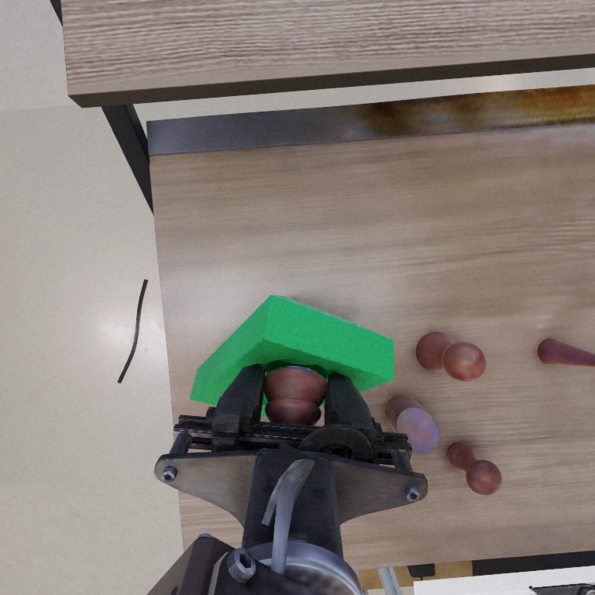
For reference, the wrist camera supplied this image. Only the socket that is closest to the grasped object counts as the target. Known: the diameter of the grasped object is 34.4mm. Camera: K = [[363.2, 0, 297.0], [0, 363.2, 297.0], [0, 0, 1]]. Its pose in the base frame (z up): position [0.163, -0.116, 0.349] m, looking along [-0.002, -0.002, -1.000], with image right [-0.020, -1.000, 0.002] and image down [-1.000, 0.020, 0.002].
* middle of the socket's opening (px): (296, 372)
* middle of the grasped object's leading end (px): (296, 377)
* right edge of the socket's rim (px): (328, 375)
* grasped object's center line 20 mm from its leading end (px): (292, 414)
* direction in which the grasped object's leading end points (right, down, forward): [0.08, -0.79, 0.61]
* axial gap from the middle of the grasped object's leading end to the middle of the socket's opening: 5.9 mm
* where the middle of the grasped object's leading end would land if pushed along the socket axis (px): (297, 366)
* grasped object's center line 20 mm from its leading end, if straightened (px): (292, 415)
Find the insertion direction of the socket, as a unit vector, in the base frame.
[0.84, -0.12, -0.52]
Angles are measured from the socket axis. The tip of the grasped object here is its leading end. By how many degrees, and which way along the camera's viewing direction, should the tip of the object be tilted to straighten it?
6.1° toward the camera
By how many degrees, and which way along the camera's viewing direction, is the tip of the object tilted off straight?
6.1° away from the camera
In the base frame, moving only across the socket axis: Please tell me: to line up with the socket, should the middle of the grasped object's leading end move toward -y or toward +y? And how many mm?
+y, 0.5 mm
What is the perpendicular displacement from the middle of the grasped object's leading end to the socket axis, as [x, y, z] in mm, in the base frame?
[-4.3, 0.5, -7.0]
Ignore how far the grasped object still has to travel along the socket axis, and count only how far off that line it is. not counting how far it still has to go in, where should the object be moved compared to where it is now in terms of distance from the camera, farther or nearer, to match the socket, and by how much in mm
farther, 8.3 mm
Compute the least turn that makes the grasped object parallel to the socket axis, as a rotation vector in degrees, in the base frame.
[-1, -6, -1]
